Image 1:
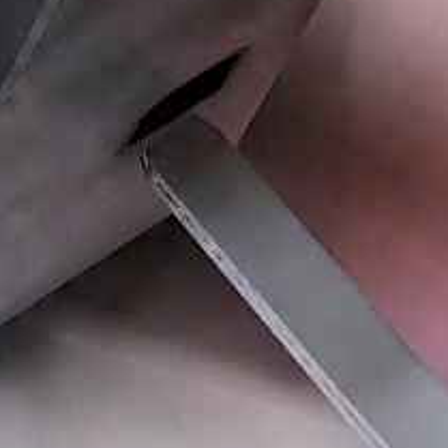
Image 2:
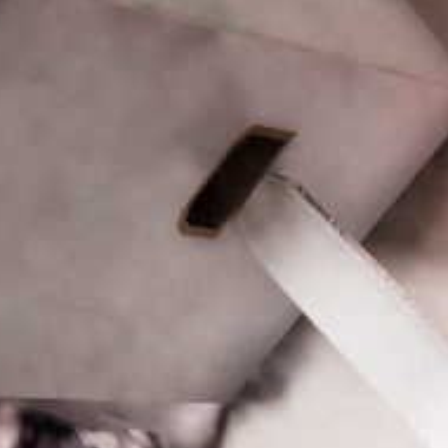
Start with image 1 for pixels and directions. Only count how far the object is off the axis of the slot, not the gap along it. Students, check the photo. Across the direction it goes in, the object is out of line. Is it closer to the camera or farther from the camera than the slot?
Farther
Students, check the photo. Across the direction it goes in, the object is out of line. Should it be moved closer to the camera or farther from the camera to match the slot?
Closer
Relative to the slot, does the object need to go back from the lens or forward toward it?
Forward toward the lens, 2.2 mm.
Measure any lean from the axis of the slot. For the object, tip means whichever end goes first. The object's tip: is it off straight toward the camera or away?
Toward, by 9°.
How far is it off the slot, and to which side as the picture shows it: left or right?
3.1 mm to the left
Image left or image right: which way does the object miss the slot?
Image left
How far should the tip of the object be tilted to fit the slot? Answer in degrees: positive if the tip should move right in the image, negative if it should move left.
-2°
